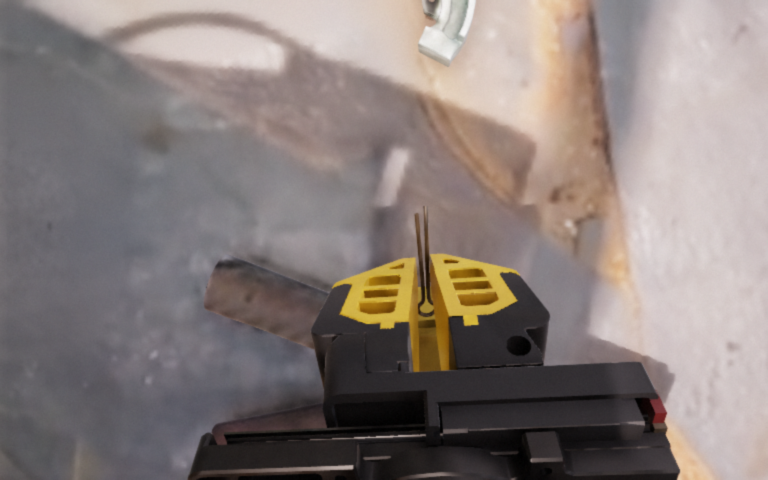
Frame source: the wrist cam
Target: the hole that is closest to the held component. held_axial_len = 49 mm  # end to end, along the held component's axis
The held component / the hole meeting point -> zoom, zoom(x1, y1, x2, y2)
zoom(370, 240, 480, 350)
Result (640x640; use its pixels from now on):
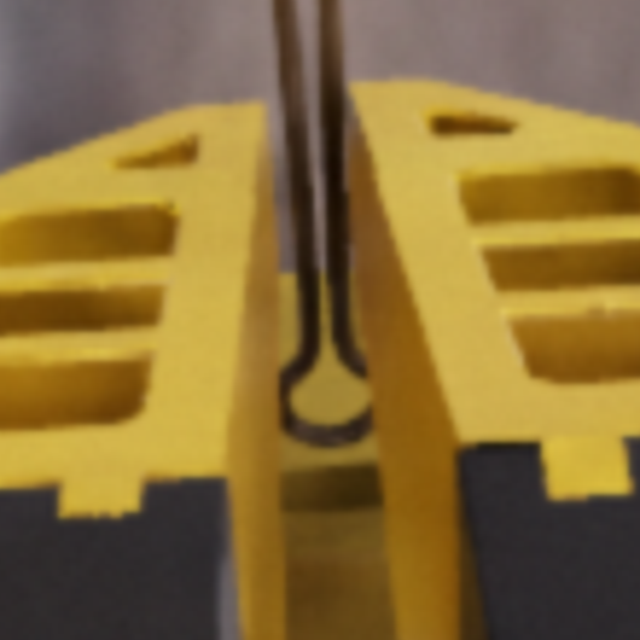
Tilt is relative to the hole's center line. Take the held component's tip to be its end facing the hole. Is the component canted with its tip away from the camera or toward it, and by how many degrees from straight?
Tip away from the camera, 9°
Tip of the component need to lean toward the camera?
Yes
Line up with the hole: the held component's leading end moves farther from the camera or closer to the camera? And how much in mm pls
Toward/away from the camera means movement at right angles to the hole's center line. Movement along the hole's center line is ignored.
0.4 mm closer
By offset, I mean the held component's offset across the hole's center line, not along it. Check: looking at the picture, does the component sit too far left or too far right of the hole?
Too far left
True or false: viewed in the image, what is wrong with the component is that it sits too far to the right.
False
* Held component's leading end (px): (333, 445)
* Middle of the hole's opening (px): (361, 485)
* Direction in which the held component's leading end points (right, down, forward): [0.09, 0.84, 0.54]
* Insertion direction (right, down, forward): [0.08, 0.91, 0.40]
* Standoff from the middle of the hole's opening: 3.0 mm
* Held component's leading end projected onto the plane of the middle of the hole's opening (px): (335, 483)
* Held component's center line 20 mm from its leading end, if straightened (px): (317, 179)
